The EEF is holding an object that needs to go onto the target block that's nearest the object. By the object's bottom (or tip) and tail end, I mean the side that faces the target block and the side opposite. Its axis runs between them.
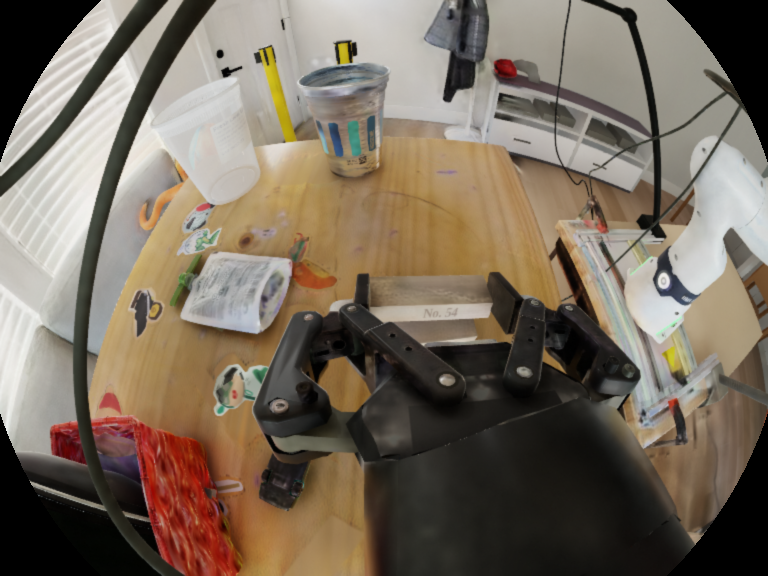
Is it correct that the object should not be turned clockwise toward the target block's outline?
Yes

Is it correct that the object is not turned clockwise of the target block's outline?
No

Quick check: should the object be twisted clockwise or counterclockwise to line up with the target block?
counterclockwise

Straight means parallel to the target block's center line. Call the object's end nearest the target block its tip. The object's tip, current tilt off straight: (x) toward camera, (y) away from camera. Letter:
x

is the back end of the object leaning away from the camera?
yes

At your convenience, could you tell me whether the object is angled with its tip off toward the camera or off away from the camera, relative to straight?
Toward

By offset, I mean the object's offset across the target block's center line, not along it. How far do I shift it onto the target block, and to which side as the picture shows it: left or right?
1.1 mm to the left

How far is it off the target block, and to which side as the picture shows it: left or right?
1.1 mm to the right

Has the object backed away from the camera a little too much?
Yes

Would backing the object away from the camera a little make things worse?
Yes

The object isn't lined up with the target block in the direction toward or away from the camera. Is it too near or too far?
Too far
